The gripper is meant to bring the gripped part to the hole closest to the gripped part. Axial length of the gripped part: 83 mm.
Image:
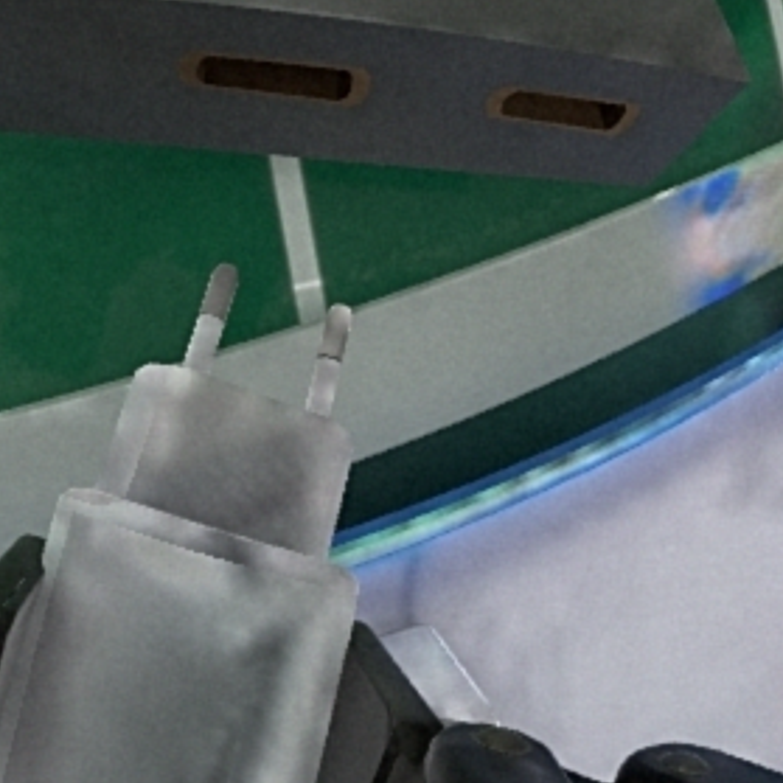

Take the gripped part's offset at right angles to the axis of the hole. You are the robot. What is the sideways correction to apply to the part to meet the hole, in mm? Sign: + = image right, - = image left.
-1 mm

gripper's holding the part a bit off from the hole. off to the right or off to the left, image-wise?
to the right

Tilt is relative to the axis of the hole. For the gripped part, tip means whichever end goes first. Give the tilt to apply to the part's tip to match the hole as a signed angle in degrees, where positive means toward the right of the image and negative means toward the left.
-15°

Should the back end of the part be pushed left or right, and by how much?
Right, 15°

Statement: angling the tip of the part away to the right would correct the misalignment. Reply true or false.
false

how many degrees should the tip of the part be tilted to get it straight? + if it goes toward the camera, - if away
+2°

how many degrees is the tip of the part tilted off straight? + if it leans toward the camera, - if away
-2°

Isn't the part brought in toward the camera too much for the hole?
No

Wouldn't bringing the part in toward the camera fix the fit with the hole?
Yes

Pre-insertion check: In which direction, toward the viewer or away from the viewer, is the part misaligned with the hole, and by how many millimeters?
Away from the viewer, 7 mm
